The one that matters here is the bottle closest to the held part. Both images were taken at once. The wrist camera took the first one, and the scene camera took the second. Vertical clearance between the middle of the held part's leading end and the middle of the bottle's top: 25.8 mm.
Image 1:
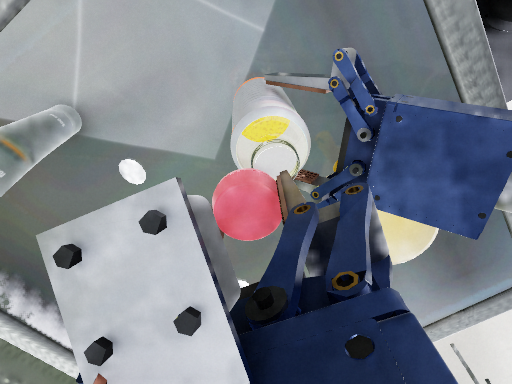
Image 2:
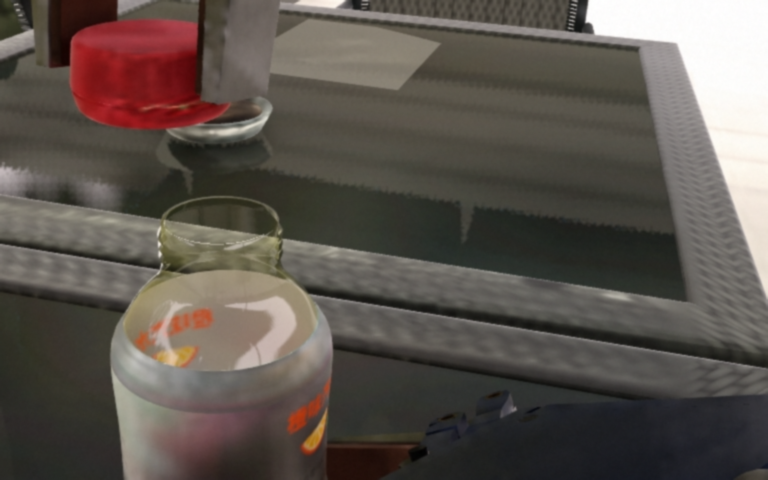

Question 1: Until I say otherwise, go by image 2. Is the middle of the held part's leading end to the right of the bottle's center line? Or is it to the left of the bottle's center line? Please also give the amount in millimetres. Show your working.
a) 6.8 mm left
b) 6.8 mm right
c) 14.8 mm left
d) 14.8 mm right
Leading end at (155, 106), bottle at (220, 219)
Gap along the axis ≈ 25.8 mm
Pushed straight on, it lands at (161, 200)
Its miss has a component of 58.3 px to the left
Scale that way ≈ 3.95 px/mm
Offset = 58.3 / 3.95 = 14.8 mm
=> c
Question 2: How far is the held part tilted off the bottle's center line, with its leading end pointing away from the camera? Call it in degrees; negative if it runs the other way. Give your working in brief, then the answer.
If it were straight, the held part would be seen about 72° from end-on
It's seen about 72° from end-on
Its rear end leans 72 - 72 = 0°
=> 0
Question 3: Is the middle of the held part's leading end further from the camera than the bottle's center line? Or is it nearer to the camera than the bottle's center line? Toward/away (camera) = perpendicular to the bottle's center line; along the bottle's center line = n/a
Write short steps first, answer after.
Image 2: leading end at (155, 106), bottle at (220, 219)
Image 1: leading end at (247, 196), bottle at (276, 167)
Let g be the gap along the axis, d the offset away from image 2's camera, and s the offset to the right in image 2
s ≈ -14.8 mm
In image 2 it looks 28.8 mm out along the axis: 0.91 g + 0.42 d + 0.02 s = 28.8
In image 1 it looks 12.0 mm out along the axis: 0.43 g - 0.64 d - 0.64 s = 12.0
Solving: g = 25.8 mm, d = 13.4 mm
=> Further
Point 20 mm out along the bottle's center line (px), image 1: (279, 181)
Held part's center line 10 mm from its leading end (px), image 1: (248, 205)
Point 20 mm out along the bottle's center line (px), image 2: (218, 145)
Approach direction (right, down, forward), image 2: [-0.06, 0.90, 0.44]
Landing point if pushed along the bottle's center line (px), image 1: (246, 176)
